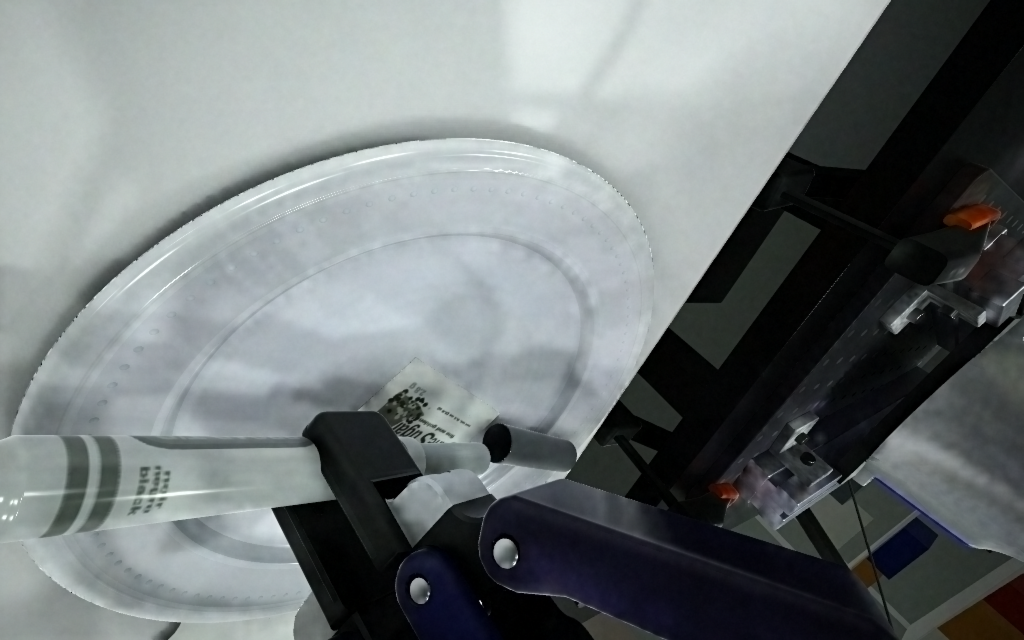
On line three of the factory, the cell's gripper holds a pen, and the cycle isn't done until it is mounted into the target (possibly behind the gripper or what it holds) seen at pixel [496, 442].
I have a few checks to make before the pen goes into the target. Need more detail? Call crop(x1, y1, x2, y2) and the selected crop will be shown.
crop(390, 380, 570, 560)
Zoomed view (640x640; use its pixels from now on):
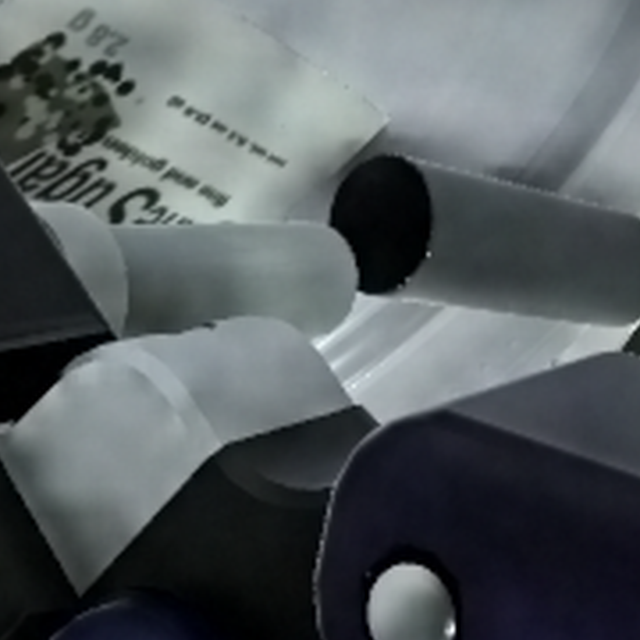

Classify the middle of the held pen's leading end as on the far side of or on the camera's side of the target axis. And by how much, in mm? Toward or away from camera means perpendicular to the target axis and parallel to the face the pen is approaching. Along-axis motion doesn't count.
2.7 mm to the camera's side

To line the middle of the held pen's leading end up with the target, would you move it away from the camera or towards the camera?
away

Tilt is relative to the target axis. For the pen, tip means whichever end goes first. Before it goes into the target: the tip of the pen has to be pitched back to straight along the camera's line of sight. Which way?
Toward the lens

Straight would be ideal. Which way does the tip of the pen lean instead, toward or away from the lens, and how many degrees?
Away from the lens, 10°

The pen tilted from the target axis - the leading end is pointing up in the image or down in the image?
up
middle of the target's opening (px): [379, 223]
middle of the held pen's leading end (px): [310, 279]
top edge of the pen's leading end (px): [317, 222]
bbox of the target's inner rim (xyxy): [329, 155, 432, 292]
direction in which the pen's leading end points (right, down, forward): [0.49, 0.21, 0.85]
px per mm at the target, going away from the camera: 7.3
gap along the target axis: 11.9 mm
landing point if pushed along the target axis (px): [388, 291]
